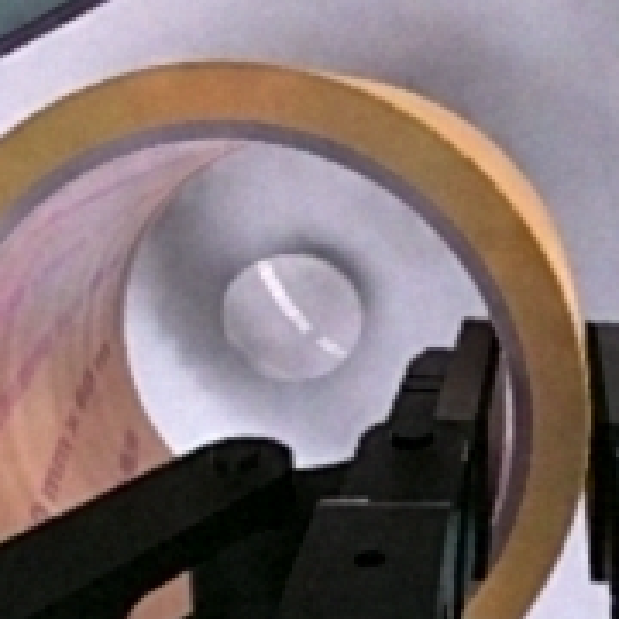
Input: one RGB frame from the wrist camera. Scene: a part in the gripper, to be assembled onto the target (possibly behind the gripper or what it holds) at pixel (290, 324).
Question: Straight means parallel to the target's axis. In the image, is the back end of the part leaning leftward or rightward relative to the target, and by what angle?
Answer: Leftward, 11°

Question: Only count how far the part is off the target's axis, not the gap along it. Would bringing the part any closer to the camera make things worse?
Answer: Yes

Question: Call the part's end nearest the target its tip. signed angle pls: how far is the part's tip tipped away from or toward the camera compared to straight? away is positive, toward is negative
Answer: +10°

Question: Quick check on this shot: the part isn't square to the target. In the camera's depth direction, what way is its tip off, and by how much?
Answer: Away from the camera, 10°

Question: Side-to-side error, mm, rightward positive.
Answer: 6.7 mm

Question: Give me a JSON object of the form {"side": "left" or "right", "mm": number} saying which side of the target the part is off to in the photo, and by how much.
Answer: {"side": "right", "mm": 6.7}
